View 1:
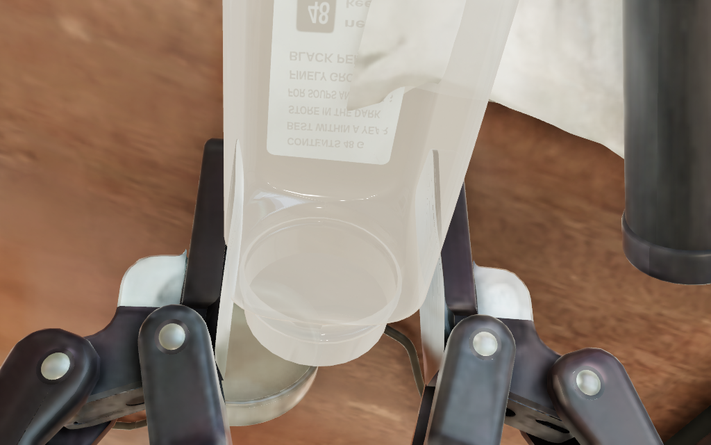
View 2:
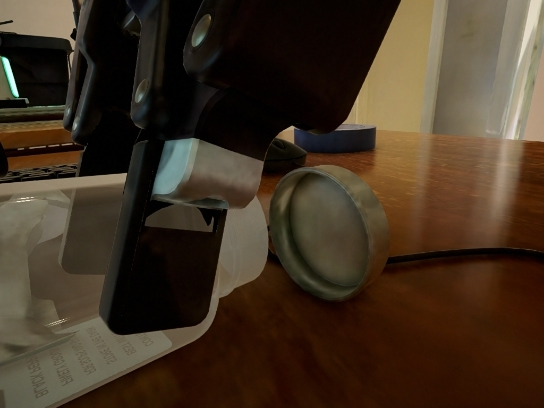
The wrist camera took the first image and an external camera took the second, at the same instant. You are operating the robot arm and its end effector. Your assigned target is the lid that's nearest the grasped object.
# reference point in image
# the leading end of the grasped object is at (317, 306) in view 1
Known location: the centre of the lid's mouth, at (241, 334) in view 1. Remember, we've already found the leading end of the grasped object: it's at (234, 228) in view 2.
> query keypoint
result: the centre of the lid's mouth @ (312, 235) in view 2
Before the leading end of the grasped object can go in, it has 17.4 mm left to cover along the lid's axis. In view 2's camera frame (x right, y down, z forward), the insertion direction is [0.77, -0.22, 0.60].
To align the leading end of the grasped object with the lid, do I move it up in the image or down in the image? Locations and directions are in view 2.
Down
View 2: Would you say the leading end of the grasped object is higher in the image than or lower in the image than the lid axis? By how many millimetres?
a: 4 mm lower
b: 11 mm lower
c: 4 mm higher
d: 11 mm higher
d
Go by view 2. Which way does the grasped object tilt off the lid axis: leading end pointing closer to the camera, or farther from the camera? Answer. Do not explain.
Farther
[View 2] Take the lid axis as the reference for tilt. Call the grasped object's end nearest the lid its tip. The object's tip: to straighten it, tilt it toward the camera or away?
Toward, by 2°.
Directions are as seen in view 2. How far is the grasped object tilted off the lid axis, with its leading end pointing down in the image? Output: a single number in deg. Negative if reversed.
+3
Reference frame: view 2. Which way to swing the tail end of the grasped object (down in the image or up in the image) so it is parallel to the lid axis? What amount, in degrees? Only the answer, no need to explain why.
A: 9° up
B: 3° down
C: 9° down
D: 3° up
B
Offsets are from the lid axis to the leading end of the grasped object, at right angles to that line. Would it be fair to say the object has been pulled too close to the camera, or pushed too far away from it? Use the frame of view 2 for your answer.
pushed
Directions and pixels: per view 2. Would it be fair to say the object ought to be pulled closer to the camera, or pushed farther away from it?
pulled
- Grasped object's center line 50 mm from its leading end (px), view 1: (339, 147)
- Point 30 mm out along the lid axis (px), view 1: (245, 251)
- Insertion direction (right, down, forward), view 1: [-0.14, 0.77, 0.62]
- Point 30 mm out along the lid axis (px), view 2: (235, 267)
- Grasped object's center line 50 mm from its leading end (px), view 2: (57, 272)
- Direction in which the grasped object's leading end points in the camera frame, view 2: [0.76, -0.16, 0.63]
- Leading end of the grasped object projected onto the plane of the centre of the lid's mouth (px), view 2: (274, 216)
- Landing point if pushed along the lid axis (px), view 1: (310, 350)
